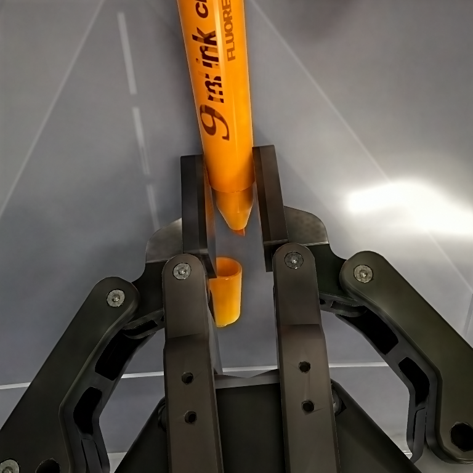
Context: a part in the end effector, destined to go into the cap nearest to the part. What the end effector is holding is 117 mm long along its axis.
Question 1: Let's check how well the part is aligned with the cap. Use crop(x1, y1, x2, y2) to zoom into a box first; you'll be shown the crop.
crop(150, 140, 330, 320)
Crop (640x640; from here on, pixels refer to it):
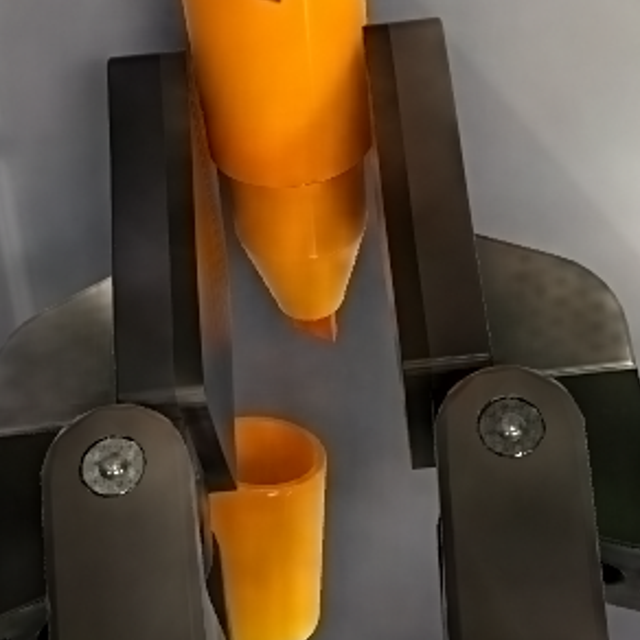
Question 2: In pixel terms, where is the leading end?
(320, 335)
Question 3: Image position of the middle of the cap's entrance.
(259, 452)
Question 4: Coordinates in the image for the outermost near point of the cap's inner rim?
(256, 485)
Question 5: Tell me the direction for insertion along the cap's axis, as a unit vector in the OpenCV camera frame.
[-0.08, 0.86, 0.50]
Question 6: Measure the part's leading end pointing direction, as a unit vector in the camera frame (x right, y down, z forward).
[0.10, 0.75, 0.65]
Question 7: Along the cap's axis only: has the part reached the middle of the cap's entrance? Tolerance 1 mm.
no
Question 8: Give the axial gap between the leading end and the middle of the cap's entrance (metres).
0.020
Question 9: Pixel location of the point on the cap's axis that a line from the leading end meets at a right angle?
(270, 311)
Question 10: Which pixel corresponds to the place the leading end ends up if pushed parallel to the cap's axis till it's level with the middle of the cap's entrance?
(306, 478)
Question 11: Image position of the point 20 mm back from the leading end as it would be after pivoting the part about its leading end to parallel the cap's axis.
(336, 172)
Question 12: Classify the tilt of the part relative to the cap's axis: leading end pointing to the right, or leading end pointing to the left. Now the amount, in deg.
9.5 degrees right
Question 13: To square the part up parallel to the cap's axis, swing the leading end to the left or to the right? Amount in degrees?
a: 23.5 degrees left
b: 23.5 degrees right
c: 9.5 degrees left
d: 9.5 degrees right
c
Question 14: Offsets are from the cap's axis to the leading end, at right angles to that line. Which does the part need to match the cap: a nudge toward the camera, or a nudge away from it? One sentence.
It needs a nudge away from the camera.
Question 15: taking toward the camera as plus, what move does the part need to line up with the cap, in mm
-5 mm
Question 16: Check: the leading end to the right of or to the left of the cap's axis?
right
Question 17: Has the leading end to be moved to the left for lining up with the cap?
yes
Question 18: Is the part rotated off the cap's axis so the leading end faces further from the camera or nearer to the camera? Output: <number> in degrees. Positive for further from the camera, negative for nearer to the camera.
10.9
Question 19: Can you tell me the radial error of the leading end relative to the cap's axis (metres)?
0.007
